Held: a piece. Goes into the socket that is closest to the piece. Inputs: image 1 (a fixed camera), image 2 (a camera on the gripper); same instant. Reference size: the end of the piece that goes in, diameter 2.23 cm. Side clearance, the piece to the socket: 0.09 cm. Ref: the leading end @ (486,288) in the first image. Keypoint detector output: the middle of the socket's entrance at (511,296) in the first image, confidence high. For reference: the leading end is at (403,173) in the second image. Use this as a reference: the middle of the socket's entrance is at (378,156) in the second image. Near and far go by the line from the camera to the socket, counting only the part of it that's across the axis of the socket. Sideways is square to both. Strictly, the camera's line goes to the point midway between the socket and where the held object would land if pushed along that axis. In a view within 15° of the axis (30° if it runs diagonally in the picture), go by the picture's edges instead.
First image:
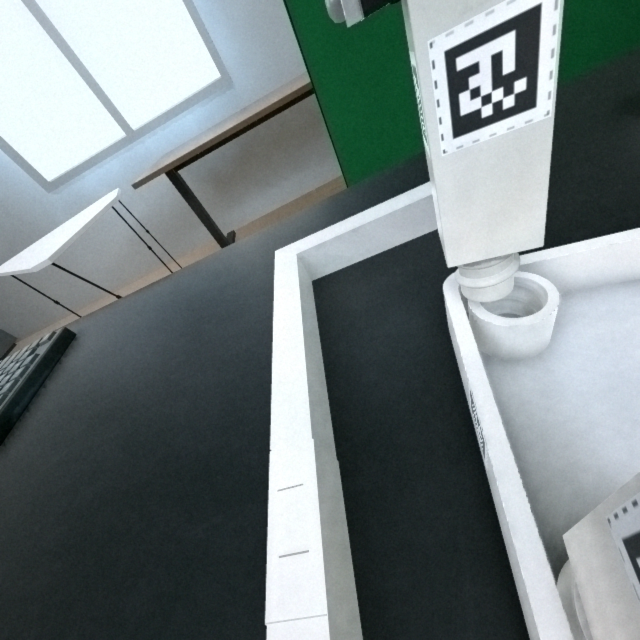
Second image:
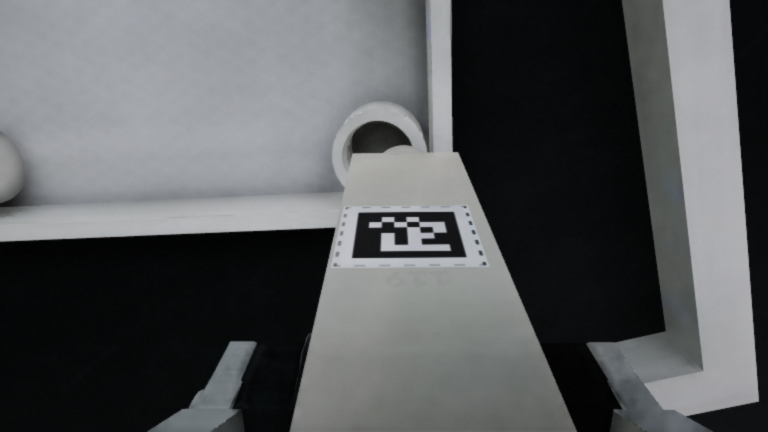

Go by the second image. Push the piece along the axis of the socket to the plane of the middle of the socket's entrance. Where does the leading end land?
(403,171)

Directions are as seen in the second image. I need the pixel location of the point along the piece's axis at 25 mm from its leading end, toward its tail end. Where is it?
(405,200)

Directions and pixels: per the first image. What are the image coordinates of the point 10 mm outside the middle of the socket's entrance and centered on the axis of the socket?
(513,279)

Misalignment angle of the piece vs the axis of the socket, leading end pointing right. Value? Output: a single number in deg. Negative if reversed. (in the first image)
2

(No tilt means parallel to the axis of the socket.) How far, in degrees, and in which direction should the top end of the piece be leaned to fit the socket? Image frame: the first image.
2° to the right

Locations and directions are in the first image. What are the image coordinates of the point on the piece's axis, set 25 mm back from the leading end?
(483,239)

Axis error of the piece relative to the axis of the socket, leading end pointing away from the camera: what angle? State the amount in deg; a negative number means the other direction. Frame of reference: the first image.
-5

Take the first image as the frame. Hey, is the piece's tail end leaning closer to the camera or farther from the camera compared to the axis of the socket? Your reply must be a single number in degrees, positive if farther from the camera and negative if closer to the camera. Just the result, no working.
5

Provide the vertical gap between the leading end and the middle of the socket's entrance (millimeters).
2.1

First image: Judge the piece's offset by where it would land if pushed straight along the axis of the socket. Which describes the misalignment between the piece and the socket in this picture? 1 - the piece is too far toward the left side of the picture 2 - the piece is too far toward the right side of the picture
1

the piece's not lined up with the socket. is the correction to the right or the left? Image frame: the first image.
to the right

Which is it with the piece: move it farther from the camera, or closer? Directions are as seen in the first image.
Move it closer to the camera, 2.9 mm.

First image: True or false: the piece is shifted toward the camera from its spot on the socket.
False

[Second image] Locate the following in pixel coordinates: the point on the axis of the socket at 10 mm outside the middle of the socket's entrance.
(376,163)

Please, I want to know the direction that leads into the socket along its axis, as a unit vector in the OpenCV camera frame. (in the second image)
[0.03, -0.31, 0.95]

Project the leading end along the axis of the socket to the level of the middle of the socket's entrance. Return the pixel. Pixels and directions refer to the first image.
(486,292)
